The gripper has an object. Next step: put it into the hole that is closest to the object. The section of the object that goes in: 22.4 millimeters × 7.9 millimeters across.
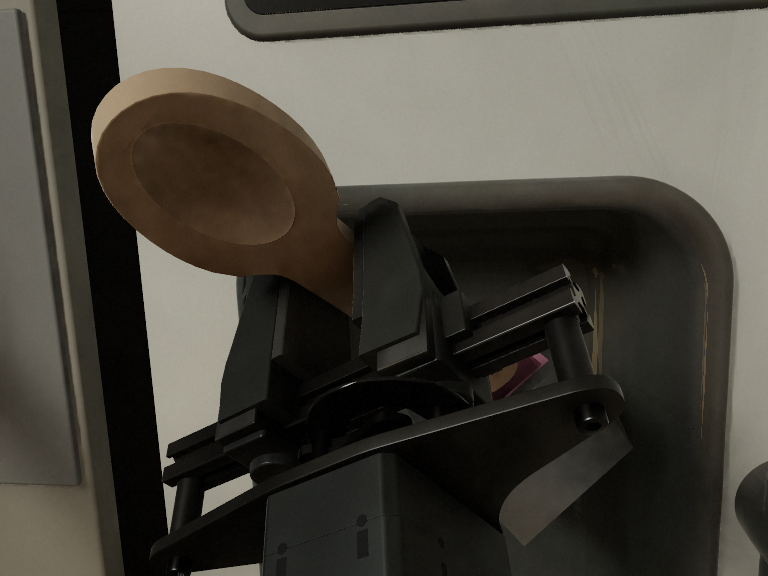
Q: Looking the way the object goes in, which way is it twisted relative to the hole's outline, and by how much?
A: Clockwise, 16°
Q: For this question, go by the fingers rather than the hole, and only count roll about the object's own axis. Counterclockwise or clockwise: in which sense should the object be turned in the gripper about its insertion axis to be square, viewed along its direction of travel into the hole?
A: Clockwise
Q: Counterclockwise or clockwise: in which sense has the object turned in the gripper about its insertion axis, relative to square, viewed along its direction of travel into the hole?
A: Counterclockwise
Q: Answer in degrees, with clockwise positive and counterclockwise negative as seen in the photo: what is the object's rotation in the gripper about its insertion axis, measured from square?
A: -12°
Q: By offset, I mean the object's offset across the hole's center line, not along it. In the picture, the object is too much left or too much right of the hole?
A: Too much left
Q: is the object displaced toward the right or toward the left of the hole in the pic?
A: toward the left
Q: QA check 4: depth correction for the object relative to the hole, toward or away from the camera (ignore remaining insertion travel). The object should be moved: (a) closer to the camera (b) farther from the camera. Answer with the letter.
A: b
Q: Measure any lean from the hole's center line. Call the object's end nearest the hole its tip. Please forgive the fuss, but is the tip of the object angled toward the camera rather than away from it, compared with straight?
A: No
